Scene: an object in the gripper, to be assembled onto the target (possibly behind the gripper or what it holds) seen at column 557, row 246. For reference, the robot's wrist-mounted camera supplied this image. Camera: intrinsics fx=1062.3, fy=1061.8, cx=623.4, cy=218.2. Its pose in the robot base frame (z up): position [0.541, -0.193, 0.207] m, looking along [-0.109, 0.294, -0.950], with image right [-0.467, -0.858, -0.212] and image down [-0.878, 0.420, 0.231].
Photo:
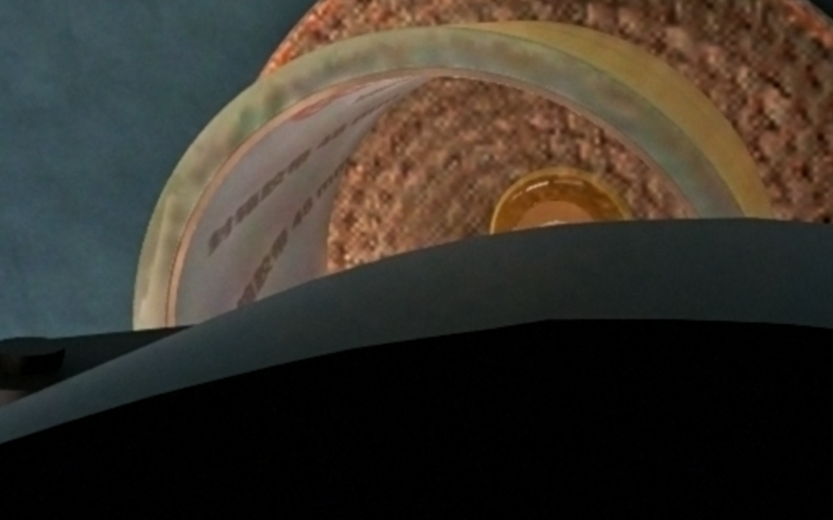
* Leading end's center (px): [531, 271]
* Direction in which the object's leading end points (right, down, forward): [0.13, -0.20, 0.97]
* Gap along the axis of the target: 17.1 mm
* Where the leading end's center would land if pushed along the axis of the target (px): [556, 247]
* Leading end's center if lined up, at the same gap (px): [532, 270]
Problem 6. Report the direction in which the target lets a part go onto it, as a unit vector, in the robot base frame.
[0.00, 0.00, -1.00]
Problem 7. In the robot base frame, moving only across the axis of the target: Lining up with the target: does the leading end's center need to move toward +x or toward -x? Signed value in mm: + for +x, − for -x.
-0.1
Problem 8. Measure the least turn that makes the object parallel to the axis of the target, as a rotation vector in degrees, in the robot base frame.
[-5, 0, 0]
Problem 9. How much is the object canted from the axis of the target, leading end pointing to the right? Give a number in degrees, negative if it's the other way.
-5
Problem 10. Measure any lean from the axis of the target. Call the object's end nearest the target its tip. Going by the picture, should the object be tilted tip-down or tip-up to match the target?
tip-up
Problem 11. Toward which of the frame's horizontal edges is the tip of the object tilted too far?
Toward the bottom edge
